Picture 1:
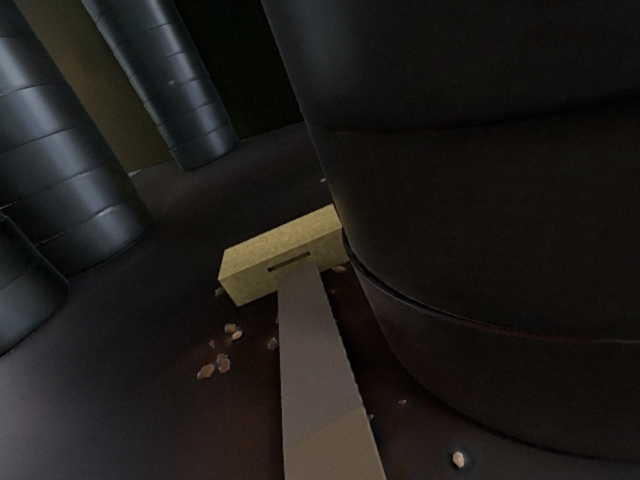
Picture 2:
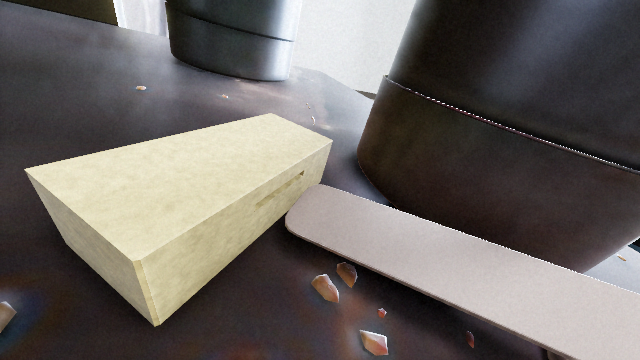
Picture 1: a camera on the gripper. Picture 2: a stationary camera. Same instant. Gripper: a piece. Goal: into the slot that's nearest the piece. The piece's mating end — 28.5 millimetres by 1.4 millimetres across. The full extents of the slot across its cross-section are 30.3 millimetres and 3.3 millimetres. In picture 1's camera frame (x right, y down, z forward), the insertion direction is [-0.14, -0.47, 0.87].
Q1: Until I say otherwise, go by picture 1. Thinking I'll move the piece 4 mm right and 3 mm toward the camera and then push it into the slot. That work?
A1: No. That move goes the wrong way. Swing the piece's rear end 7° away from the camera, pivoting on its leading end. Turn it 8° clockwise, as seen from its rear end. Shift the piece 4 mm left and 3 mm toward the camera. Then push it straight in.
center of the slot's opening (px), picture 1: (288,261)
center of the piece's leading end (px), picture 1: (295,270)
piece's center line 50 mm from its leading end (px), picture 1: (303,314)
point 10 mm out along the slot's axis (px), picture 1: (289,270)
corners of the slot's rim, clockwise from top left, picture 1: (266,268), (309,250), (311,254), (268,272)
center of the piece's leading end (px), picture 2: (297,200)
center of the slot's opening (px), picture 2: (283,187)
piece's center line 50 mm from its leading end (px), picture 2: (433,254)
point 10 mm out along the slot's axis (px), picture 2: (305,200)
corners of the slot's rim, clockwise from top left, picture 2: (255,204), (304,169), (302,176), (254,211)
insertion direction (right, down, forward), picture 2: [-0.86, -0.43, 0.27]
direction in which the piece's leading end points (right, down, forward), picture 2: [-0.91, -0.32, 0.28]
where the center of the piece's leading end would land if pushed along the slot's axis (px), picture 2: (285,194)
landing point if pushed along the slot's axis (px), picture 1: (295,265)
